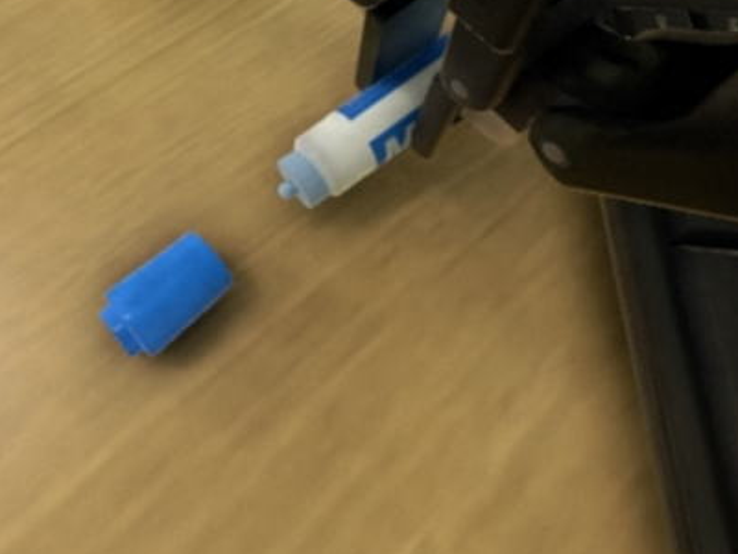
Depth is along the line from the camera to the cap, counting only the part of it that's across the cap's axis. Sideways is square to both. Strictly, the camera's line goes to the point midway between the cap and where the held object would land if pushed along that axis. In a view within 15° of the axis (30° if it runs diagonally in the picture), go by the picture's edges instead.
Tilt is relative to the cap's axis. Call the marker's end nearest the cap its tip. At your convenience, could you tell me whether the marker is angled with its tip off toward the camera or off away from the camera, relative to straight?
Away
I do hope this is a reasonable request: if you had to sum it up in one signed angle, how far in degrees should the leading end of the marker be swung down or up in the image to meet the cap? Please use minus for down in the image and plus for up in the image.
-4.9°
